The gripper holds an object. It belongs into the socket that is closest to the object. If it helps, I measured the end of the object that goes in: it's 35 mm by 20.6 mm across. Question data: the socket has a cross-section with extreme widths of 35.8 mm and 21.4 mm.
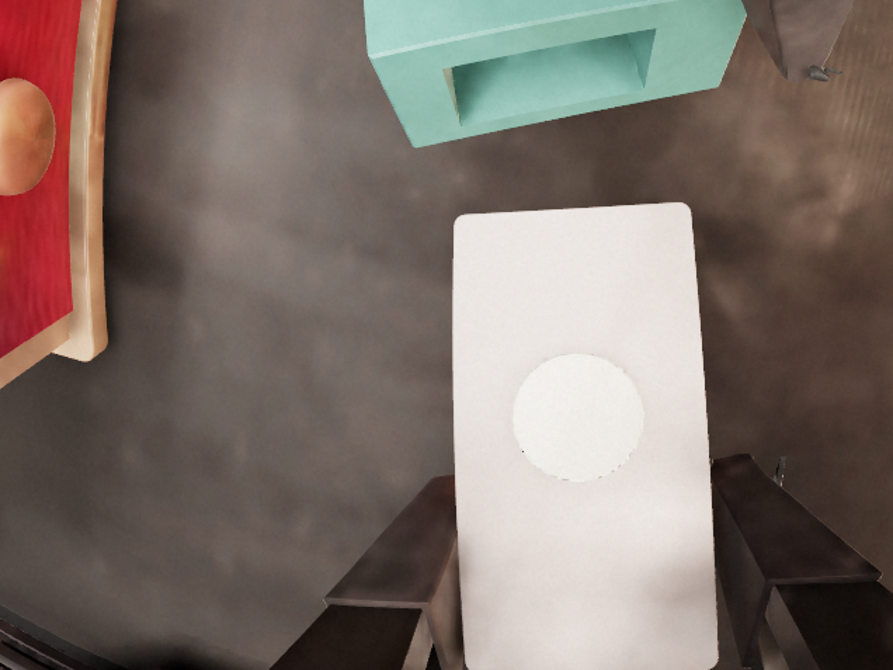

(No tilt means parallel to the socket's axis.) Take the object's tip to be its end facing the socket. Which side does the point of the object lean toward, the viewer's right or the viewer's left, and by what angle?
The viewer's right, 11°

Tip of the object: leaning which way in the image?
Right

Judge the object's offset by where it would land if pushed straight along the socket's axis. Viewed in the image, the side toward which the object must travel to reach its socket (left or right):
Right

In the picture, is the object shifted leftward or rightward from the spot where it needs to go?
It's shifted leftward.
